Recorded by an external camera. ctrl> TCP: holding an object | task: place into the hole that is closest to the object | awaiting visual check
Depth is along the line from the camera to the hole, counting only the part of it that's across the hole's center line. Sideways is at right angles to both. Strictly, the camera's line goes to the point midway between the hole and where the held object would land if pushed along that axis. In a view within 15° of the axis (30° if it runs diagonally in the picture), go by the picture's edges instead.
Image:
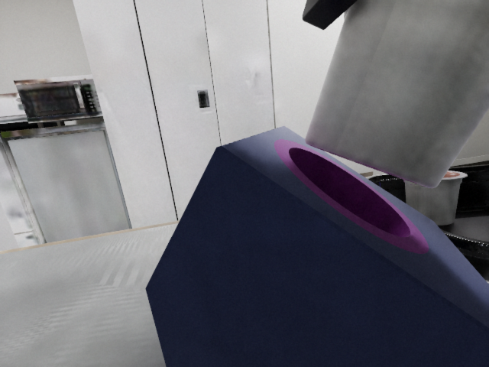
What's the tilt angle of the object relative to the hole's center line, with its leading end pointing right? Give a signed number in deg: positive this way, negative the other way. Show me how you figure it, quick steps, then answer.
Leading end at x=362, y=164
30 mm back along its center line: x=411, y=60
If it were straight, that would be at x=445, y=65
The difference has a component of 30.6 px left
At about 4.13 px/mm, that's 30.6 / 4.13 = 7.4 mm
Its tail end leans asin(7.4 / 30) = 14° that way, so its leading end points right
Answer: +14
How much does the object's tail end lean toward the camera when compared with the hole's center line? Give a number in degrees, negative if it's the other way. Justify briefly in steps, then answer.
If it were straight, the object would be seen about 84° from end-on
It's seen about 91° from end-on
Its tail end leans 91 - 84 = 7° away from the camera, so its leading end points toward the camera
Answer: -7
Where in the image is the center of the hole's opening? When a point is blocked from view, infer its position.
x=346, y=185
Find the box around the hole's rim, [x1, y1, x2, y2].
[288, 147, 410, 236]
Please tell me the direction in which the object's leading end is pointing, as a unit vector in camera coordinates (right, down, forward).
[-0.33, 0.92, 0.22]
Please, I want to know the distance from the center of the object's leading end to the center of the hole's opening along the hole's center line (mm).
8.0 mm
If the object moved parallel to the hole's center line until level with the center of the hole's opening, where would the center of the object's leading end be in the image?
x=345, y=185
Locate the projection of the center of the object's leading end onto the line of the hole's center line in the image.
x=363, y=165
